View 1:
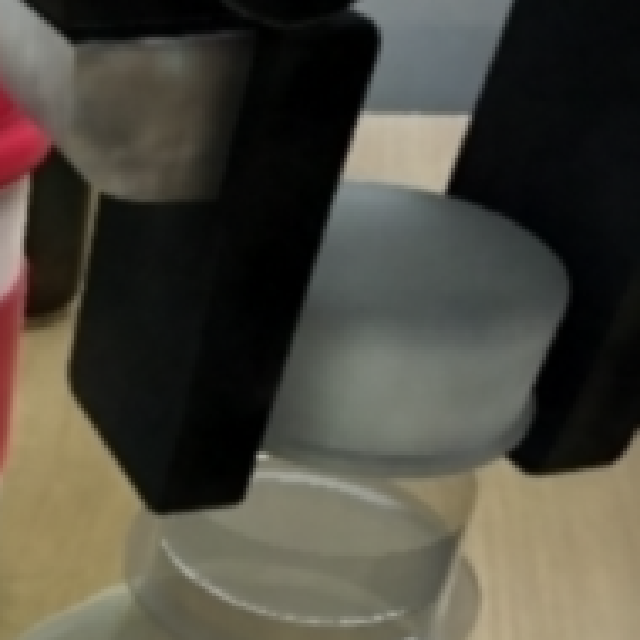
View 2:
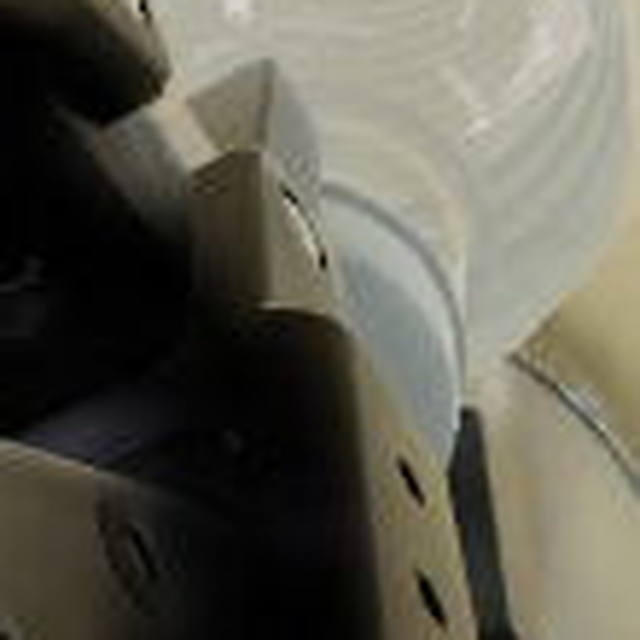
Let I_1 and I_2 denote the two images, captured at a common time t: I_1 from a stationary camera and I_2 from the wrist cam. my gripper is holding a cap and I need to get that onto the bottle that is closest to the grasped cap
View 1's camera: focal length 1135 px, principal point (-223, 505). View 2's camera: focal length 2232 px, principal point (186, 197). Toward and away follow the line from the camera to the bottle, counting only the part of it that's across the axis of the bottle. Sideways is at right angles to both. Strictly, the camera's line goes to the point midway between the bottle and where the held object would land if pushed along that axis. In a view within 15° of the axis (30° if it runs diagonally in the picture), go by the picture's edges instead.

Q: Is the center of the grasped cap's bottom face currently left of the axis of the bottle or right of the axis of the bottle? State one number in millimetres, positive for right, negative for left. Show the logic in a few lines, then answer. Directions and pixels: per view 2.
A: Leading end at (273, 353), bottle at (308, 271)
Gap along the axis ≈ 15.1 mm
Pushed straight on, it lands at (282, 269)
Its miss has a component of 26.9 px left
Scale that way ≈ 12.06 px/mm
Offset = 26.9 / 12.06 = 2.2 mm
Answer: -2.2

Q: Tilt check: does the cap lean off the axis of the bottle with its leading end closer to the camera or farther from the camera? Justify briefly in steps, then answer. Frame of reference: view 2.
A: If it were straight, the cap would be seen about 28° from end-on
It's seen about 23° from end-on
Its tail end leans 28 - 23 = 5° closer to the camera, so its leading end points farther from the camera
Answer: Farther

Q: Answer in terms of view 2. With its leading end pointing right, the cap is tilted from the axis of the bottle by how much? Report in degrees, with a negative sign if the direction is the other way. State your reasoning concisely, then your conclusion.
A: Leading end at (273, 353)
10 mm back along its center line: (270, 406)
If it were straight, that would be at (267, 416)
The difference has a component of 2.2 px right
At about 13.77 px/mm, that's 2.2 / 13.77 = 0.2 mm
Its tail end leans asin(0.2 / 10) = 1° that way, so its leading end points left
Answer: -1

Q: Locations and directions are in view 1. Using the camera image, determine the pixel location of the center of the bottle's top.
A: (301, 532)

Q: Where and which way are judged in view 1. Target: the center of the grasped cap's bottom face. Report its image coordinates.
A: (333, 376)

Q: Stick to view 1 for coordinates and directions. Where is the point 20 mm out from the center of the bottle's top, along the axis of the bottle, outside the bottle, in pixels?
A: (343, 337)

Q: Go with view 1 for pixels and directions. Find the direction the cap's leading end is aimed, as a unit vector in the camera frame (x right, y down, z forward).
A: [0.02, 0.78, 0.63]

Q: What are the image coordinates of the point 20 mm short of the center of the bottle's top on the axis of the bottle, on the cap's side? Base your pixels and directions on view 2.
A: (300, 385)

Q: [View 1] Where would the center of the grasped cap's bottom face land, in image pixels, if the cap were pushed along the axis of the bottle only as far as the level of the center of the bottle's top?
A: (302, 518)

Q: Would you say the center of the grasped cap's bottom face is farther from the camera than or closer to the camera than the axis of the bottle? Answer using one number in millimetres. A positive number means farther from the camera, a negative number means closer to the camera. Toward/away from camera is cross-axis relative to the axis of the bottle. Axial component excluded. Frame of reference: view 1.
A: 2.2

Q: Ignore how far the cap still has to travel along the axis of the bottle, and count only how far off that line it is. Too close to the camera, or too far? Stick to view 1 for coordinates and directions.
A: Too far.
